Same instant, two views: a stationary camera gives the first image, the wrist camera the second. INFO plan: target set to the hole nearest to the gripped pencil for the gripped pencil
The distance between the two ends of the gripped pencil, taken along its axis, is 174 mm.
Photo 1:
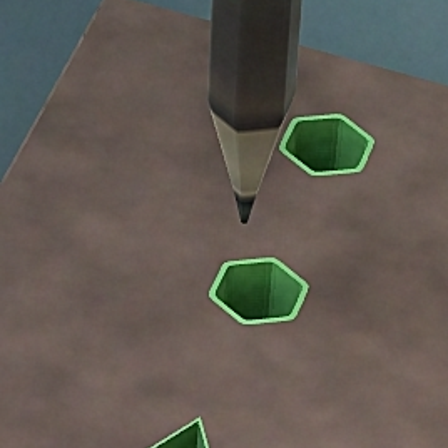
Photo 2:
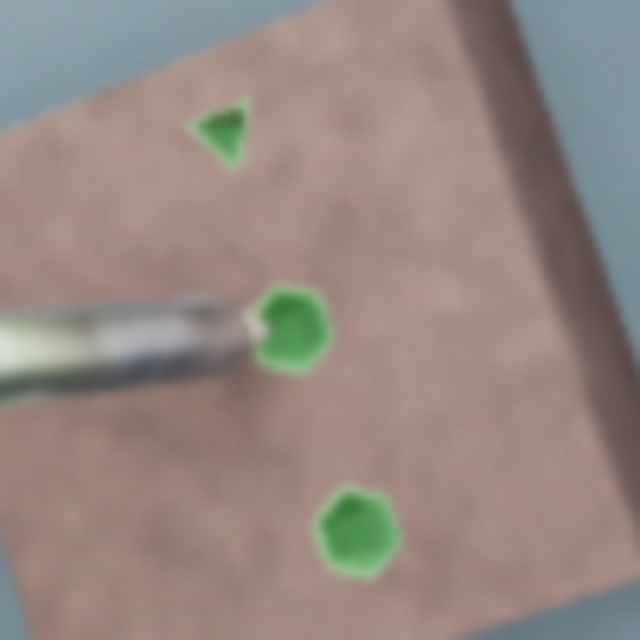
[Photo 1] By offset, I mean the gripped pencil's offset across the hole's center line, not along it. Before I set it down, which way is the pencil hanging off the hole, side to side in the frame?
Left
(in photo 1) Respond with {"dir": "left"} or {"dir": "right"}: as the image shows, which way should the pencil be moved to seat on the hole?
{"dir": "right"}
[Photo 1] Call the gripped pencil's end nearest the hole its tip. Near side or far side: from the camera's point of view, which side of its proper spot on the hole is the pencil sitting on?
Far side
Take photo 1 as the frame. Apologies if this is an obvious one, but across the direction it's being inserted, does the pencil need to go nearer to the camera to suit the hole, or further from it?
nearer
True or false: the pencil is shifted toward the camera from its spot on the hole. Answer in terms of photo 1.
False
